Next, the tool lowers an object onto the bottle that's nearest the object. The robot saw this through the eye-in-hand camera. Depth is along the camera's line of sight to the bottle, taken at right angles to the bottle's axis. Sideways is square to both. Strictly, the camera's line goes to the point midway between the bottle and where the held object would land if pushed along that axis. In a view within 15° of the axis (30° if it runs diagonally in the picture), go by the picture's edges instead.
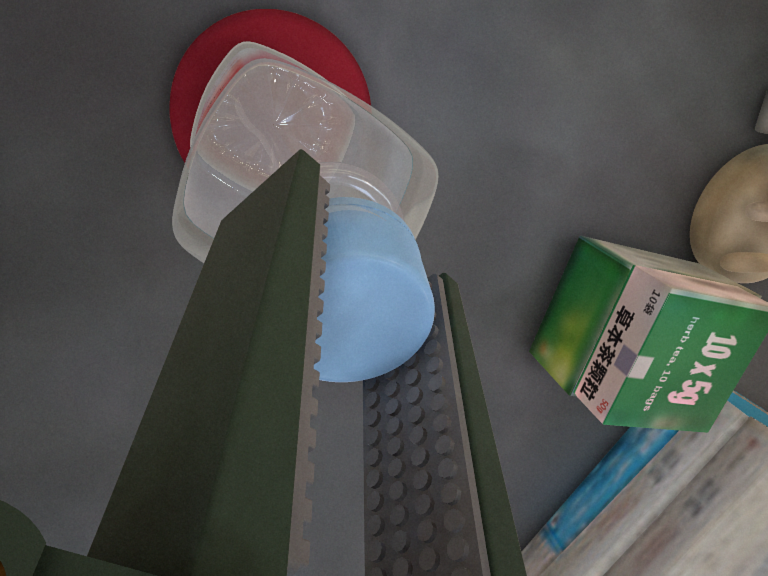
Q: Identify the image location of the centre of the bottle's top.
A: (330, 242)
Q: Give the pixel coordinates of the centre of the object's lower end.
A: (341, 264)
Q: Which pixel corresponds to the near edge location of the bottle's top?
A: (295, 170)
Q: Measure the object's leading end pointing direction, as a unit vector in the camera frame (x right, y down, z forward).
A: [-0.15, -0.61, 0.78]
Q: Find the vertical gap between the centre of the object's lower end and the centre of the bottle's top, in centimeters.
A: 0.7 cm
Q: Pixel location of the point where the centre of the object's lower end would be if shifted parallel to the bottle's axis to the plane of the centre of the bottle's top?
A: (335, 251)
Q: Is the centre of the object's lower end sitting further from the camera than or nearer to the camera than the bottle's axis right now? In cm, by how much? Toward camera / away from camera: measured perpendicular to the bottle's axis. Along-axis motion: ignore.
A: Further, 0.2 cm
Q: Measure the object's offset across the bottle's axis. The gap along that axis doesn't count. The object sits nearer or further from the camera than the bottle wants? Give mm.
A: Further, 2 mm.
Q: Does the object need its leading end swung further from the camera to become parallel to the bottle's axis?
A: Yes
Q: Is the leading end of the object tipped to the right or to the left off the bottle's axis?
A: Right
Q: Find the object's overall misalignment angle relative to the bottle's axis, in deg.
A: 13 deg
